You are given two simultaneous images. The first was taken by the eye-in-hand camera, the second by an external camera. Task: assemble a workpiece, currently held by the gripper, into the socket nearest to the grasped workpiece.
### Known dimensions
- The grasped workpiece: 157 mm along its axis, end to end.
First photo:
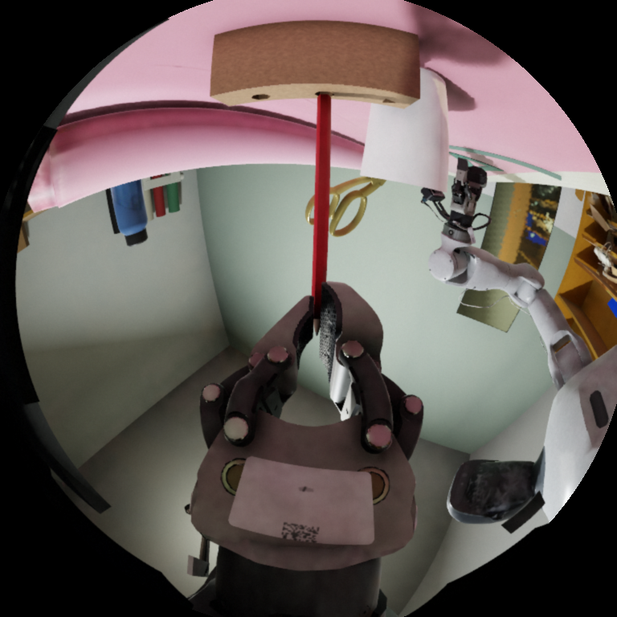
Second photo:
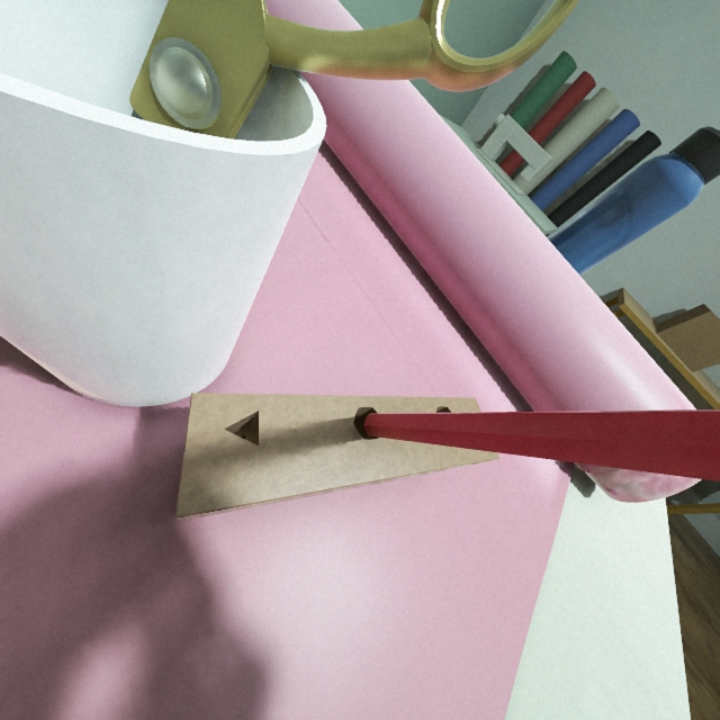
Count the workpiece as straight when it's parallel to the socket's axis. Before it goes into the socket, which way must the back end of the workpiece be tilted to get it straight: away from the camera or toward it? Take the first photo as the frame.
The back end must be tilted 17.8° away from the camera.

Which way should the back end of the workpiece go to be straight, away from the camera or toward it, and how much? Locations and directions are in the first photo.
Away from the camera, 17.8 degrees.

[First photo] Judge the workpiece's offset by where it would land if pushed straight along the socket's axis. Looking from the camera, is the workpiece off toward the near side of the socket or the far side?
Near side

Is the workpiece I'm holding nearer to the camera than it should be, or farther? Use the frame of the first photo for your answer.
It's nearer than it should be.
